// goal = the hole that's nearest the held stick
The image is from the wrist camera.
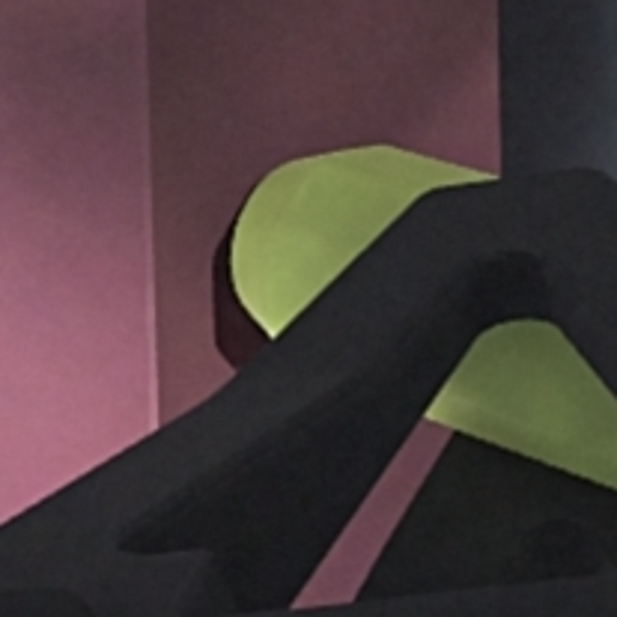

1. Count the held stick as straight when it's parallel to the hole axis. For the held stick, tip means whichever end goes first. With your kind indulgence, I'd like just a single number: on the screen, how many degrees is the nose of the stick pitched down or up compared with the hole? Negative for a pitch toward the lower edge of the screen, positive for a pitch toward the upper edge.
+8°

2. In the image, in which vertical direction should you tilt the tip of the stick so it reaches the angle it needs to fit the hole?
Down

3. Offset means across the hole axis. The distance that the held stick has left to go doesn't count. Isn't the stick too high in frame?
Yes

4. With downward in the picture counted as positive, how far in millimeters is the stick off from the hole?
-3.6 mm

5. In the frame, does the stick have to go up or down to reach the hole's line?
It has to go down in the frame.

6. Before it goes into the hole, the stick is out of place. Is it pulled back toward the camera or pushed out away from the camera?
Pulled back

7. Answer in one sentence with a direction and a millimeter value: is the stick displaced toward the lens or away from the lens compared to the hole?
It is displaced 7.0 mm toward the lens.

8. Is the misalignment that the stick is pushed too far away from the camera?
No
